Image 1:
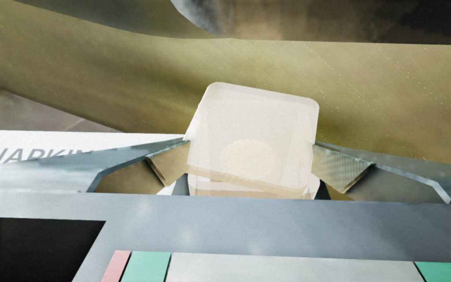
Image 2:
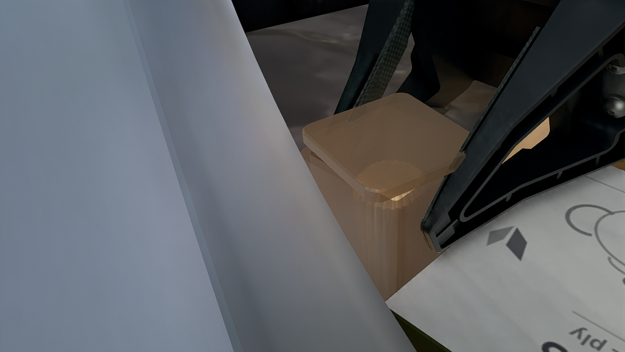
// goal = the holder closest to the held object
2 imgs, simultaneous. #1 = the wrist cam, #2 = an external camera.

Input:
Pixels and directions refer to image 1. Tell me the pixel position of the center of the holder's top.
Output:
(253,140)
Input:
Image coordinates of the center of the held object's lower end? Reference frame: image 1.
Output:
(251,135)
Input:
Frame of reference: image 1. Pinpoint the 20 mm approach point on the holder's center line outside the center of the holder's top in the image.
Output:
(258,94)
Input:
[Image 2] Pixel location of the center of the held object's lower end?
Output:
(390,146)
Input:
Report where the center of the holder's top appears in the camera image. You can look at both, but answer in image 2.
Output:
(389,150)
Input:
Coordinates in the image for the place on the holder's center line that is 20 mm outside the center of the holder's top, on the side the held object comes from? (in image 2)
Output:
(389,89)
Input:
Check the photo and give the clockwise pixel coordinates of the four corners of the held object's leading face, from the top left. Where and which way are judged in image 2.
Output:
(298,137), (403,99), (490,156), (373,207)
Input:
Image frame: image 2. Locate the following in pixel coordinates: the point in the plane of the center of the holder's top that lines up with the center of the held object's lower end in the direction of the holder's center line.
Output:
(390,151)
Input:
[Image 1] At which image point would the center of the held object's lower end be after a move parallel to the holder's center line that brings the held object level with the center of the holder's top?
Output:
(251,139)
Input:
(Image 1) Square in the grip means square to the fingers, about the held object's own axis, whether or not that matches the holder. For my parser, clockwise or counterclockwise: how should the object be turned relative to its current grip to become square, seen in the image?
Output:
counterclockwise
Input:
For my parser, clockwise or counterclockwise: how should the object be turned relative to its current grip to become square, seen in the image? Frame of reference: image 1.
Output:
counterclockwise
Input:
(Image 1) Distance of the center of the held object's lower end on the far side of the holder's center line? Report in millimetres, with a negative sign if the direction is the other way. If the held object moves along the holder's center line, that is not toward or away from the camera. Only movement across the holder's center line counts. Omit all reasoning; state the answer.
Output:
0
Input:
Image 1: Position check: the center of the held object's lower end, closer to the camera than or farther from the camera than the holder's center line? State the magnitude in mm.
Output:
0 mm
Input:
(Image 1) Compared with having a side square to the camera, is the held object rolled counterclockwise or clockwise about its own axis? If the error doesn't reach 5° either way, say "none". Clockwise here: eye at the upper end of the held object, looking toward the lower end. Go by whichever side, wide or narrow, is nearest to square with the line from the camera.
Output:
clockwise
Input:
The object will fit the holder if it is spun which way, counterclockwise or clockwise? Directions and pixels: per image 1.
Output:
counterclockwise
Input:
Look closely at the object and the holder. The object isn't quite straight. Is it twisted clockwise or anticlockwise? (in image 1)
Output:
clockwise
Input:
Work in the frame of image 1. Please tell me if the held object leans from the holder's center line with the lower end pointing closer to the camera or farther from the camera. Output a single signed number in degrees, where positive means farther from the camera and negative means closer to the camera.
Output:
0.6
